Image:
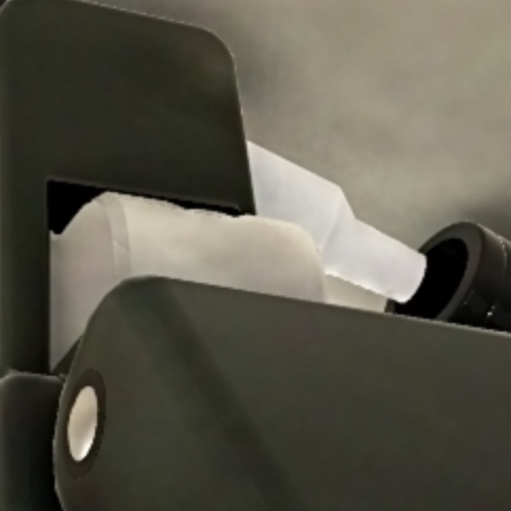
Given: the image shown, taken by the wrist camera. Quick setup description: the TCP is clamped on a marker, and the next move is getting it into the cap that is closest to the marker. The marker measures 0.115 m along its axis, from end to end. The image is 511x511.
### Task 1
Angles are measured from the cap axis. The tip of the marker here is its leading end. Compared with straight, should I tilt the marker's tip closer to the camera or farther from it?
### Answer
Farther from the camera.
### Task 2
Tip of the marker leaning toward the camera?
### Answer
Yes
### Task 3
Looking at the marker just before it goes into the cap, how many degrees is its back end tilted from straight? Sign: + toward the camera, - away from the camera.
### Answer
-5°
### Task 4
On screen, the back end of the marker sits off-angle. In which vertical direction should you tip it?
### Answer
Up
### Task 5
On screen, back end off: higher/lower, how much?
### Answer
Lower, 8°
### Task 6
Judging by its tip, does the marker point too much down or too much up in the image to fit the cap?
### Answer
up
